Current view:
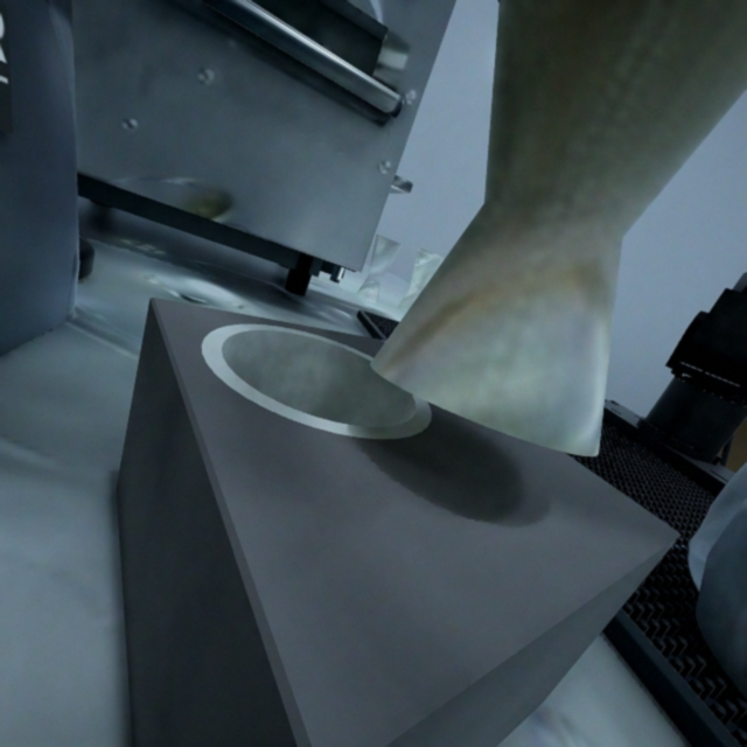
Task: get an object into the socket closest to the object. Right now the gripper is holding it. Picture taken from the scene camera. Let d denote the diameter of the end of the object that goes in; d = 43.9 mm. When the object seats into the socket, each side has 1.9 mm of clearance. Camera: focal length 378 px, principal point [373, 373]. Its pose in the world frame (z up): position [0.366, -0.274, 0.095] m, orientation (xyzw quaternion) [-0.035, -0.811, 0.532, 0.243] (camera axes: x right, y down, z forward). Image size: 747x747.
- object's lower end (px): [476, 401]
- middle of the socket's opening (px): [325, 371]
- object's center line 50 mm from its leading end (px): [582, 138]
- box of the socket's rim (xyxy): [221, 330, 416, 427]
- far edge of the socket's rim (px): [348, 350]
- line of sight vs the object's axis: 83°
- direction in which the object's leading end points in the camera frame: [-0.33, 0.93, 0.15]
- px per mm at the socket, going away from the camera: 1.6
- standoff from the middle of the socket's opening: 0.0119 m
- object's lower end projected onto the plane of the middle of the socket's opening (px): [450, 450]
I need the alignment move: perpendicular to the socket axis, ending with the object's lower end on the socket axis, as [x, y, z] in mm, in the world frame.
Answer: [21.4, -28.0, 0.0]
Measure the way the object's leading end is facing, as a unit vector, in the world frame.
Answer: [0.04, 0.17, -0.98]
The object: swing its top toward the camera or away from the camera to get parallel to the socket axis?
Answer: toward
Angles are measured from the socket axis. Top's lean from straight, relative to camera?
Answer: 9° away from the camera.
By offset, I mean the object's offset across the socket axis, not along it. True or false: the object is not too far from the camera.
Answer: True
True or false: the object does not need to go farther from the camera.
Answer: False
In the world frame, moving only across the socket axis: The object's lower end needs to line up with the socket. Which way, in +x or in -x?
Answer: +x
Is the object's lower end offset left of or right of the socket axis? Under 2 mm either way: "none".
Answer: right
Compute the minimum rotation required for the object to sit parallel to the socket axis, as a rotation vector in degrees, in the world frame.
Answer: [-10, 2, 0]
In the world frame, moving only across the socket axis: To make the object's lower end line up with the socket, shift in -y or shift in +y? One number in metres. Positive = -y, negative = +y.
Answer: 0.0280
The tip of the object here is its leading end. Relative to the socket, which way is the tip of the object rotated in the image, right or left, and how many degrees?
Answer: Right, 3 degrees
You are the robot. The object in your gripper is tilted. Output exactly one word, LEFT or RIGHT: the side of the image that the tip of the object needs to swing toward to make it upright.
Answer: LEFT
